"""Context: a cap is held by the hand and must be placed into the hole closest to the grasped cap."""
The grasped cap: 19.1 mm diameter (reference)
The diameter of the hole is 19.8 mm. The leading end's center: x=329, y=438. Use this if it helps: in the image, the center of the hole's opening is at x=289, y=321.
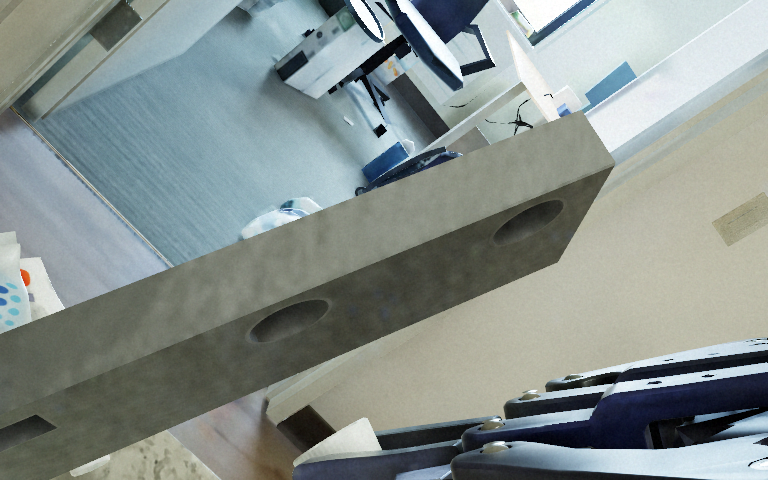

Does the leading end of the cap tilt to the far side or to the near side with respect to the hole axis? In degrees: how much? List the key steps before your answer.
If it were straight, the cap would be seen about 79° from end-on
It's seen about 87° from end-on
Its tail end leans 87 - 79 = 8° to the far side, so its leading end points to the near side
=> near side, 8°

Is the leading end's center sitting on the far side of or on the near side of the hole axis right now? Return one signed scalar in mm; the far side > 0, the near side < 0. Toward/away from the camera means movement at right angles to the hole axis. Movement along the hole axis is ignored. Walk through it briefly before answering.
Leading end at x=329, y=438, hole at x=289, y=321
Gap along the axis ≈ 28.5 mm
Pushed straight in, it lands at x=282, y=327
Its miss has a component of 2.2 px to the far side
Scale that way ≈ 1.39 px/mm
Offset = 2.2 / 1.39 = 1.6 mm
=> 1.6

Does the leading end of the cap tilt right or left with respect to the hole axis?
left

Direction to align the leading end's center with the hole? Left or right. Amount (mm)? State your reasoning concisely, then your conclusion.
Leading end at x=329, y=438, hole at x=289, y=321
Gap along the axis ≈ 28.5 mm
Pushed straight in, it lands at x=282, y=327
Its miss has a component of 9.0 px left
Scale that way ≈ 4.32 px/mm
Offset = 9.0 / 4.32 = 2.1 mm
=> right, 2.1 mm

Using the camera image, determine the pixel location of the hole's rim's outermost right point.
x=328, y=304

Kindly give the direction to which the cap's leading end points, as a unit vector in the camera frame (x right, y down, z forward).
[-0.52, -0.83, 0.22]

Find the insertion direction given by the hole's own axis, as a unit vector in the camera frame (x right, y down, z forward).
[-0.42, -0.83, 0.37]
